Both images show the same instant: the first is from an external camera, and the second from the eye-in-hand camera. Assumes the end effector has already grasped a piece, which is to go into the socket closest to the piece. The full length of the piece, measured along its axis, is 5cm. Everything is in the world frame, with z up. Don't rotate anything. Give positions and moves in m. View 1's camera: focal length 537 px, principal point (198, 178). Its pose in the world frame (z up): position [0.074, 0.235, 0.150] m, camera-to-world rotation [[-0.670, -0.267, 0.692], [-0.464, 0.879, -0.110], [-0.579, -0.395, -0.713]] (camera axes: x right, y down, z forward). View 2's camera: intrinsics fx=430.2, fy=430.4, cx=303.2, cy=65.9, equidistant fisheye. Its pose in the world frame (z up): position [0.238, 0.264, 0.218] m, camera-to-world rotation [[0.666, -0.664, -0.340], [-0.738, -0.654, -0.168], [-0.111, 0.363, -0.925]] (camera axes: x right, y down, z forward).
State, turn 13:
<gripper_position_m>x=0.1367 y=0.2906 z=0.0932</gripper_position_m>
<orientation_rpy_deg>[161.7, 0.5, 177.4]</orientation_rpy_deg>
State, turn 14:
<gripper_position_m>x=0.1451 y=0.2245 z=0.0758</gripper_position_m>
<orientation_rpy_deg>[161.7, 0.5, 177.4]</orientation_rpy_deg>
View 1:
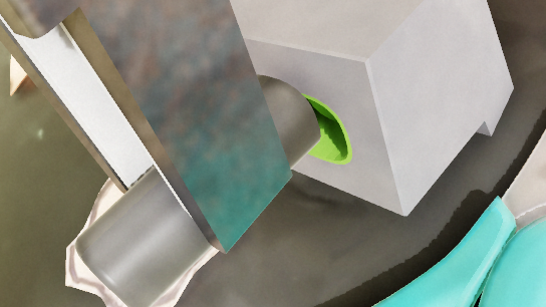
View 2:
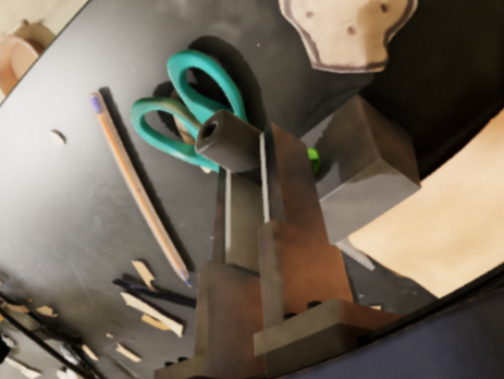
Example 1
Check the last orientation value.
[161.7, 0.5, 177.4]

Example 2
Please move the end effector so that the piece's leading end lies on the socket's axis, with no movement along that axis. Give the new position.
x=0.1451 y=0.2273 z=0.0675

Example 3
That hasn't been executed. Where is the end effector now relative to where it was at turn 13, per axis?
x=0.0084 y=-0.0661 z=-0.0174

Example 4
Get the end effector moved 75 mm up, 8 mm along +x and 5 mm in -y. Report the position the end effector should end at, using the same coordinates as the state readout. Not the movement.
x=0.1531 y=0.2195 z=0.1508
